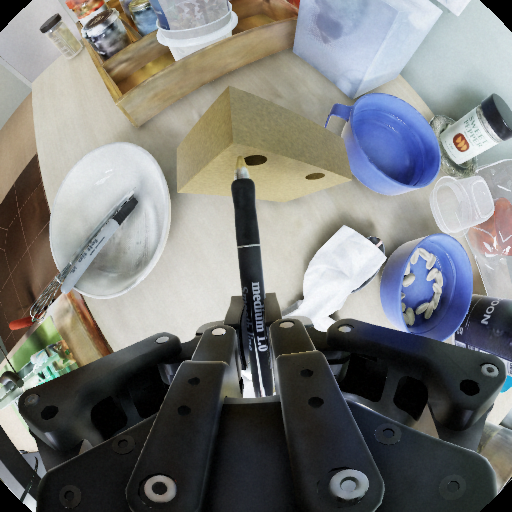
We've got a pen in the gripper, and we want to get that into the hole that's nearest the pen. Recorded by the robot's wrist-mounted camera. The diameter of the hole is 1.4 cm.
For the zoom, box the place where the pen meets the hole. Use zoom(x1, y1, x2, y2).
zoom(180, 120, 320, 260)
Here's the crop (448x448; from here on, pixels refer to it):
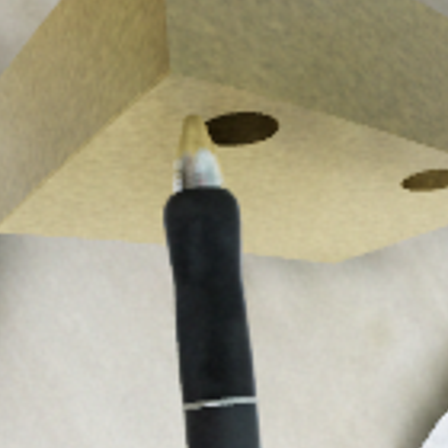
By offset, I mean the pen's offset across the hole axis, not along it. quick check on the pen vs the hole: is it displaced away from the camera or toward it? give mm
toward the camera, 7.2 mm
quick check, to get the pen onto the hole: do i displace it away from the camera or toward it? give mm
away from the camera, 7.2 mm
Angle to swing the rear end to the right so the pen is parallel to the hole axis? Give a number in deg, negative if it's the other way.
0
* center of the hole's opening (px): (238, 129)
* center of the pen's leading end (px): (192, 117)
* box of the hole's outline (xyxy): [196, 111, 279, 146]
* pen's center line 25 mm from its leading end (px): (206, 264)
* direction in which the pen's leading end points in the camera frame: [-0.10, -1.00, 0.01]
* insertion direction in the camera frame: [-0.10, -0.99, 0.03]
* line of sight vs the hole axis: 65°
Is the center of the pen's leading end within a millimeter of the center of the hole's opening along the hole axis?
yes
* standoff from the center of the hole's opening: 0.2 mm
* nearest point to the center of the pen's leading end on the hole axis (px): (238, 130)
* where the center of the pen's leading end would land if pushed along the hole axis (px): (192, 116)
